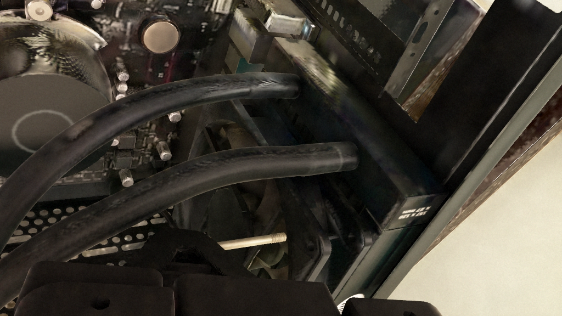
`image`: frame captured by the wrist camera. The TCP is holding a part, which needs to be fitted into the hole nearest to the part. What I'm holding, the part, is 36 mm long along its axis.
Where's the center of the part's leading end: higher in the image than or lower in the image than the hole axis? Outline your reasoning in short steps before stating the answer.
Leading end at [284, 236], hole at [310, 246]
Gap along the axis ≈ 9.2 mm
Pushed straight in, it lands at [304, 233]
Its miss has a component of 13.8 px toward the top of the picture
Scale that way ≈ 2.61 px/mm
Offset = 13.8 / 2.61 = 5.3 mm
=> Higher
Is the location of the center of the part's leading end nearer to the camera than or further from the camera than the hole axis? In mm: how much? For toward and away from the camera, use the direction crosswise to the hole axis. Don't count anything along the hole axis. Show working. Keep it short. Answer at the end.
Leading end at [284, 236], hole at [310, 246]
Gap along the axis ≈ 9.2 mm
Pushed straight in, it lands at [304, 233]
Its miss has a component of 3.9 px further from the camera
Scale that way ≈ 1.43 px/mm
Offset = 3.9 / 1.43 = 2.7 mm
=> Further, 2.7 mm
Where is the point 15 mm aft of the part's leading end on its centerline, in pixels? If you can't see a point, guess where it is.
[249, 241]
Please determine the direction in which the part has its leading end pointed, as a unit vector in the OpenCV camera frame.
[0.86, -0.04, 0.51]
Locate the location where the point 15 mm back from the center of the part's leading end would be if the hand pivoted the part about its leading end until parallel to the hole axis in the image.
[250, 242]
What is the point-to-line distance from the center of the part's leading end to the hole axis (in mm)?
5.9 mm
